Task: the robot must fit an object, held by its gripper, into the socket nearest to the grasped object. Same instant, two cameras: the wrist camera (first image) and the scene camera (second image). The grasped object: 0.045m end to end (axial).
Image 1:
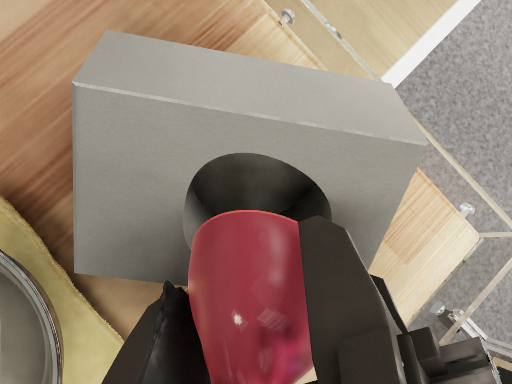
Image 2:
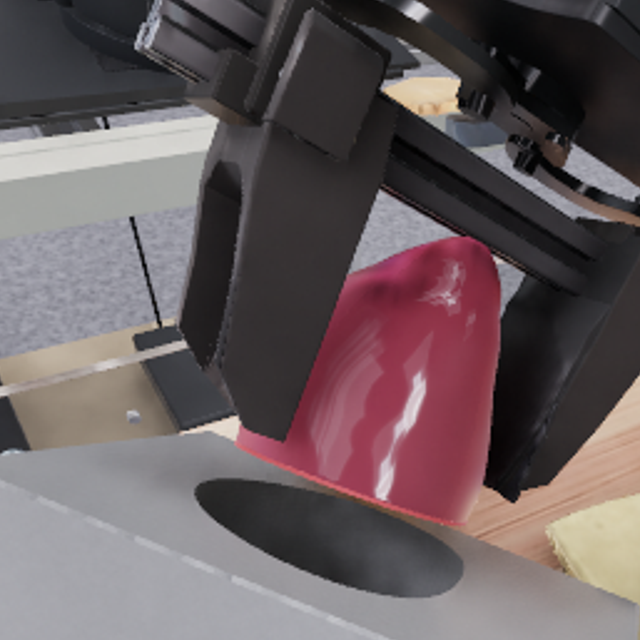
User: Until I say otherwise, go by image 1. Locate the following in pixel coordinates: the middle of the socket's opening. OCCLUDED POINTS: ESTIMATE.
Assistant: (253, 218)
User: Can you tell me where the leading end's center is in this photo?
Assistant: (255, 258)
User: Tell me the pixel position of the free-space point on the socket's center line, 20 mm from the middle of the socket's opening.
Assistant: (255, 268)
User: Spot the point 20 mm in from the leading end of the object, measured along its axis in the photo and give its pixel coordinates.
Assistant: (257, 319)
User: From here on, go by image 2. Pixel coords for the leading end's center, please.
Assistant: (359, 487)
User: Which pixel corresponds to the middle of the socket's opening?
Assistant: (341, 534)
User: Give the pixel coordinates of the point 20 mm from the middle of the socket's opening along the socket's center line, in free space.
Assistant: (382, 416)
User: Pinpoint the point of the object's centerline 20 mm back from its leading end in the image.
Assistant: (400, 375)
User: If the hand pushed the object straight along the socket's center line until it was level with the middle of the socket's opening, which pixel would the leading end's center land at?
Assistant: (348, 518)
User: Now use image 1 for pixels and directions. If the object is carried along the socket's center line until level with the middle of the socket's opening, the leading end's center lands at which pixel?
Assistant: (254, 245)
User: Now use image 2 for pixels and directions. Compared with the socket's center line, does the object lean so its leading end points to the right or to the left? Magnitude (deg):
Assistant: 0.8 degrees left
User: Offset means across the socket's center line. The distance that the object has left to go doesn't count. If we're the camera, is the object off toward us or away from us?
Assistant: away from us
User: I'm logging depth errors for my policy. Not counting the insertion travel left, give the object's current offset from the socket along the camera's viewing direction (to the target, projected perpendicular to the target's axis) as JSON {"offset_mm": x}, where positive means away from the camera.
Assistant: {"offset_mm": 10.2}
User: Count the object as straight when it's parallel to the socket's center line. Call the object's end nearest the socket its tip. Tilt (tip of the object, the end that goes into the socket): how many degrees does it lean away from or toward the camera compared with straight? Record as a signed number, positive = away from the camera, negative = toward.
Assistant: -9.2°
